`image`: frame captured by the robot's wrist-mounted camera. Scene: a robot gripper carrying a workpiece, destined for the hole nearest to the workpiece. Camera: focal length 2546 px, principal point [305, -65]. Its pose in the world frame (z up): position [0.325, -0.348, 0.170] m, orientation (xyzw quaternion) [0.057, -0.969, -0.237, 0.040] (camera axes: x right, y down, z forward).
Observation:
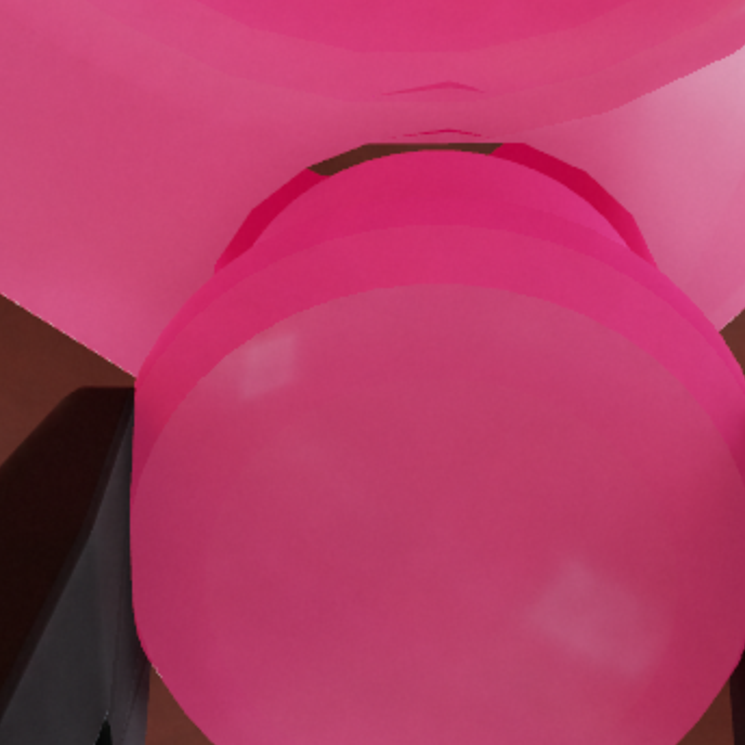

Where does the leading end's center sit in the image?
[440, 351]
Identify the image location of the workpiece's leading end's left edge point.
[225, 377]
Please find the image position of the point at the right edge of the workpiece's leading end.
[658, 325]
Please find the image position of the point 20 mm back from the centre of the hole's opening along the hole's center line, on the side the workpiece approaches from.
[475, 583]
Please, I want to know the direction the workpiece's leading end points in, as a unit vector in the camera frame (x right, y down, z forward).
[0.05, -0.31, 0.95]
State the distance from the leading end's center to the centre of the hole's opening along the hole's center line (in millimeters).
5.0 mm
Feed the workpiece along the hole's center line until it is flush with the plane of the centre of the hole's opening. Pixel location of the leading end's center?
[430, 293]
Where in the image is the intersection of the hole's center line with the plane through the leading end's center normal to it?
[442, 379]
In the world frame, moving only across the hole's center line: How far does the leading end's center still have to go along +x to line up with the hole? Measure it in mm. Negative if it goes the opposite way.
-0.4
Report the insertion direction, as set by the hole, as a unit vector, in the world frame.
[0.00, 0.00, -1.00]
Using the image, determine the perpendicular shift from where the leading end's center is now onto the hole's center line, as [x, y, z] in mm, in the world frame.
[-0.4, 1.7, 0.0]
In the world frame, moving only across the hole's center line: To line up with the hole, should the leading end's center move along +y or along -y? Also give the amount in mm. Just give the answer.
+y, 1.7 mm
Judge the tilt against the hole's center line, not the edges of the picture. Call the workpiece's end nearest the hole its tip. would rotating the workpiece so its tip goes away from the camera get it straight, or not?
no
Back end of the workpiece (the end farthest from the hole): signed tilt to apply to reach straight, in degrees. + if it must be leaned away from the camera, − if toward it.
10°
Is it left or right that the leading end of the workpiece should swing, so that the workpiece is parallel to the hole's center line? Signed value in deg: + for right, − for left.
-4
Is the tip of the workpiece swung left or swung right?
It's swung right.
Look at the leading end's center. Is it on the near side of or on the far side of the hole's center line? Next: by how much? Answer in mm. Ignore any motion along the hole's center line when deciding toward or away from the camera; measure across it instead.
Near side, 1.7 mm
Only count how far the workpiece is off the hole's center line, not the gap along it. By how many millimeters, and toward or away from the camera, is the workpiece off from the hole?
1.7 mm toward the camera.
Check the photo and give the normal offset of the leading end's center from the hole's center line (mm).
1.7 mm
